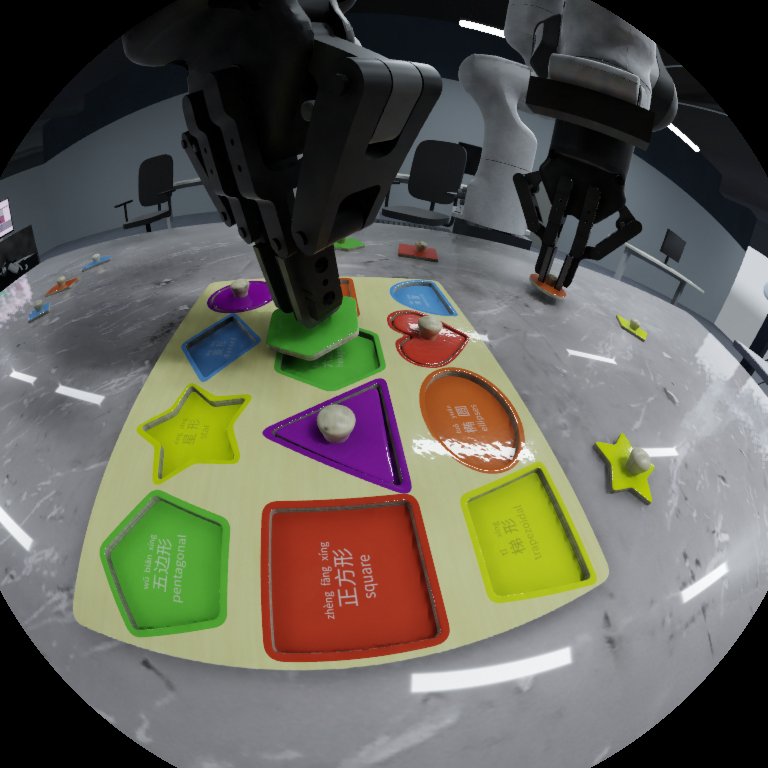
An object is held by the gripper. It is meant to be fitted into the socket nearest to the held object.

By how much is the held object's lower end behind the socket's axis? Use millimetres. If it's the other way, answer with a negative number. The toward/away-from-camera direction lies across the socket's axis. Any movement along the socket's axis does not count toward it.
9.8
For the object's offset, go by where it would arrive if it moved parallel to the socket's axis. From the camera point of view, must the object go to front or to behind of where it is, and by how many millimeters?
To front, 9.8 mm
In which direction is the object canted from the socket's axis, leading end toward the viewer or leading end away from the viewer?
Away
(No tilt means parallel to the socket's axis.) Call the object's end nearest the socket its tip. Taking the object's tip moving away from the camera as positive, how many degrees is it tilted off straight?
8°
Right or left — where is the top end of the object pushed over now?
It is pushed over to the left.
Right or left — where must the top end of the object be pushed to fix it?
It must be pushed to the right.
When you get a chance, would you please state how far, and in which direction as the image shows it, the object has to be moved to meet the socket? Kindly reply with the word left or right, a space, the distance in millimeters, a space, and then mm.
right 7.6 mm
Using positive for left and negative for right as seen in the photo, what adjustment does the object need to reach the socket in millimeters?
-7.6 mm
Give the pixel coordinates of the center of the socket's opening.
[329, 350]
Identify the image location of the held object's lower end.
[313, 324]
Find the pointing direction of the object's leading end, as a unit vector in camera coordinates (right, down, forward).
[0.05, 0.62, 0.78]
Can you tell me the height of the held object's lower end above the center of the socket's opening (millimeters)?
8.8
